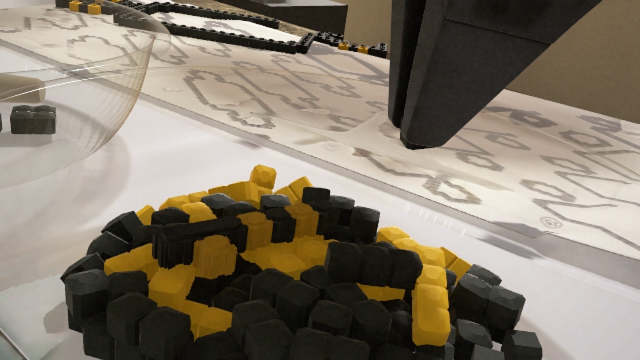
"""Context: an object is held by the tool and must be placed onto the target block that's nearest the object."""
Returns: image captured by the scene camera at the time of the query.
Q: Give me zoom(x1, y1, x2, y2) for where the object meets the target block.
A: zoom(300, 80, 530, 310)
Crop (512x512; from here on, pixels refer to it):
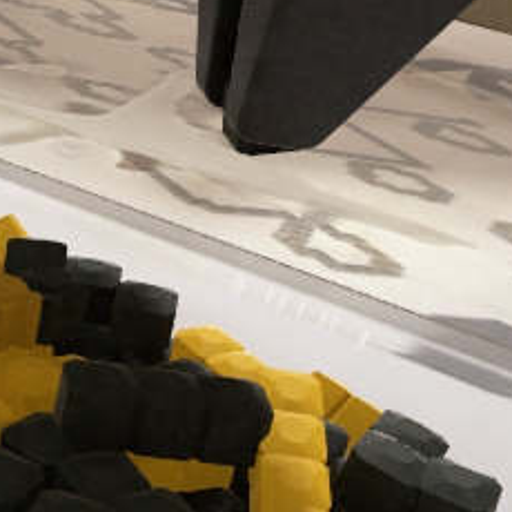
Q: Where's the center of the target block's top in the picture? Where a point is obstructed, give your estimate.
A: [242, 360]
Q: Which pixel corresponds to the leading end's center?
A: [263, 138]
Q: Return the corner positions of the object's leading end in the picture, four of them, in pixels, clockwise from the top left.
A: [219, 127], [285, 120], [310, 149], [240, 157]
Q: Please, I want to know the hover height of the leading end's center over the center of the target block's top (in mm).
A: 28.4 mm
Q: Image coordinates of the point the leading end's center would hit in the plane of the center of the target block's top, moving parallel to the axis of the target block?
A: [218, 344]
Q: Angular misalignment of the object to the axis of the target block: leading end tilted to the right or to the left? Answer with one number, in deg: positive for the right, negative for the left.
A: +8
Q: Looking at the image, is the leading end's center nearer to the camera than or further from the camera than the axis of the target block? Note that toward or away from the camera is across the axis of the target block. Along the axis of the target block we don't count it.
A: further
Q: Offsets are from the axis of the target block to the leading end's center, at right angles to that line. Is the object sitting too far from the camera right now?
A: Yes
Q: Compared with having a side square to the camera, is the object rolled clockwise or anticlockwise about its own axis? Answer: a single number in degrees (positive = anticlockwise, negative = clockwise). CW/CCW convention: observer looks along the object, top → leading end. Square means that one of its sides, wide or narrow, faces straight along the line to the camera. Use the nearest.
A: +20
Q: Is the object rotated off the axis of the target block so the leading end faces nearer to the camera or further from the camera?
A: further
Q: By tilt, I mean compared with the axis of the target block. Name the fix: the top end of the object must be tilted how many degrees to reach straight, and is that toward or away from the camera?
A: 7 degrees away from the camera
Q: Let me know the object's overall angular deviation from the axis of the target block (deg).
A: 11°
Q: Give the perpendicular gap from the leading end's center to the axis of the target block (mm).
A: 4.4 mm
